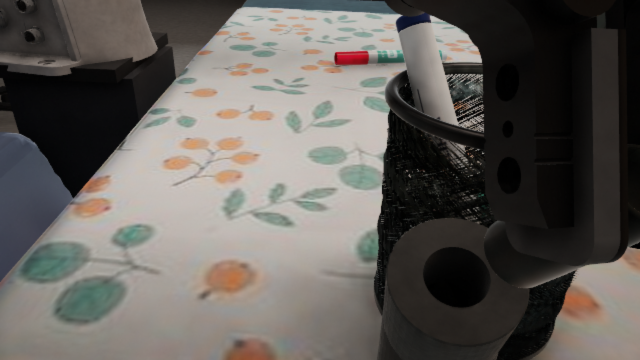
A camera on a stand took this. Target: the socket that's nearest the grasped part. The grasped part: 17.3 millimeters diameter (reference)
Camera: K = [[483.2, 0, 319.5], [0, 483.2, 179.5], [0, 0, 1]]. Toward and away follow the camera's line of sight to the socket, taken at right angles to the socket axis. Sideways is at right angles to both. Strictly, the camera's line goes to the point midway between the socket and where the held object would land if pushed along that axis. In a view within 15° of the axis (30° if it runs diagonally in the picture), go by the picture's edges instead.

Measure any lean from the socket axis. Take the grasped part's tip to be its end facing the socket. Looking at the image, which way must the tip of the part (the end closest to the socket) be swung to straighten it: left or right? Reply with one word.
right
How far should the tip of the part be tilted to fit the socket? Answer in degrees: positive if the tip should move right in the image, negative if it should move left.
+20°
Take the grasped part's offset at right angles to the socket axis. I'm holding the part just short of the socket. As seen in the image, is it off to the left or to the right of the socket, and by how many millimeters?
To the right, 11 mm
